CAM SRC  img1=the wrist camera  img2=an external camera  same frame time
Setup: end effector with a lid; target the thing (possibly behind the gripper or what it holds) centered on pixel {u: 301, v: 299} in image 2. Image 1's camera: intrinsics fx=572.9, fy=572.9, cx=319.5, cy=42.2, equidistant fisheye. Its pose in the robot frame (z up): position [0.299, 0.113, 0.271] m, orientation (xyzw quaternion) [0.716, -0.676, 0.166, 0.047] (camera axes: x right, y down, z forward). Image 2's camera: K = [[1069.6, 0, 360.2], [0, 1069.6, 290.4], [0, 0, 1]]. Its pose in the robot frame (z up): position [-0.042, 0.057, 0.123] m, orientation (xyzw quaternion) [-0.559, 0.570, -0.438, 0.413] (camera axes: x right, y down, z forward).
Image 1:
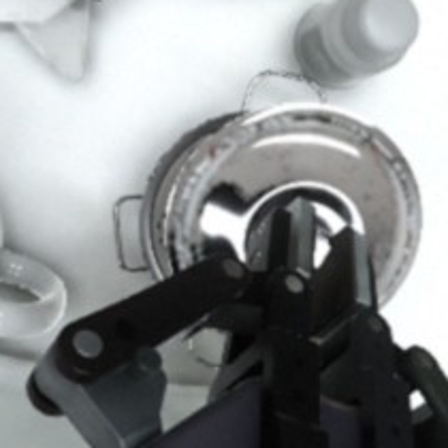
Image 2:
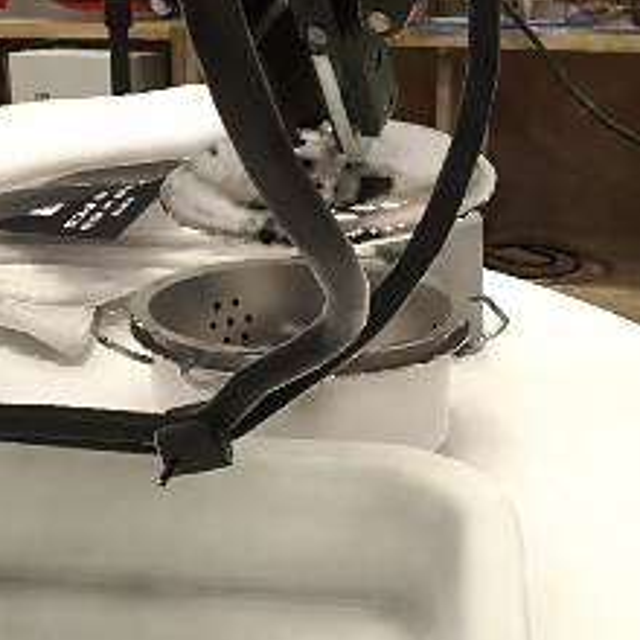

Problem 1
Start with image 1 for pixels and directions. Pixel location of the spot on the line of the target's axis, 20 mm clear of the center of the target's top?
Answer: [269, 235]
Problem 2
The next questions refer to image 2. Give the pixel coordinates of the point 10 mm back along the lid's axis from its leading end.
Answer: [326, 149]
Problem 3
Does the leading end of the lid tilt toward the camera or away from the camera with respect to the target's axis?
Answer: Away
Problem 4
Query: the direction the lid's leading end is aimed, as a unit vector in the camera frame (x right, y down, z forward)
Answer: [0.04, 0.90, 0.44]
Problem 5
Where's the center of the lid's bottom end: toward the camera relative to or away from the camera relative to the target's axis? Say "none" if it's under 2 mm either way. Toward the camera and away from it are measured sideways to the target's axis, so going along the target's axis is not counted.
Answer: Away
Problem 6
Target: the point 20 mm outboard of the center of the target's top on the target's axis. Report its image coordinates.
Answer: [301, 233]
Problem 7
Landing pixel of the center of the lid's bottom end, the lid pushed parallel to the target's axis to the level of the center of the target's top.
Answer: [327, 296]
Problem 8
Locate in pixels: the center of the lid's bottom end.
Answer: [328, 182]
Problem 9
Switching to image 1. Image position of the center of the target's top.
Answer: [259, 227]
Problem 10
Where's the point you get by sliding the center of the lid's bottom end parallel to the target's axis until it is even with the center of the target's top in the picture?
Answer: [276, 219]
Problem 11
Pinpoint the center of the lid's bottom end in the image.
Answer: [298, 232]
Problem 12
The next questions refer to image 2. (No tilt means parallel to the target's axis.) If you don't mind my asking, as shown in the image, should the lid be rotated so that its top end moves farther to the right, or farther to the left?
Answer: Its top end should move 3.7° farther to the right.
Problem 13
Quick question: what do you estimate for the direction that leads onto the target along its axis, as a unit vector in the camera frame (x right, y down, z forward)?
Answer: [-0.02, 0.96, 0.27]
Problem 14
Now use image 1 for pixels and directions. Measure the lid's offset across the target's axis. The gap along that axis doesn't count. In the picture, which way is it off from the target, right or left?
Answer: right
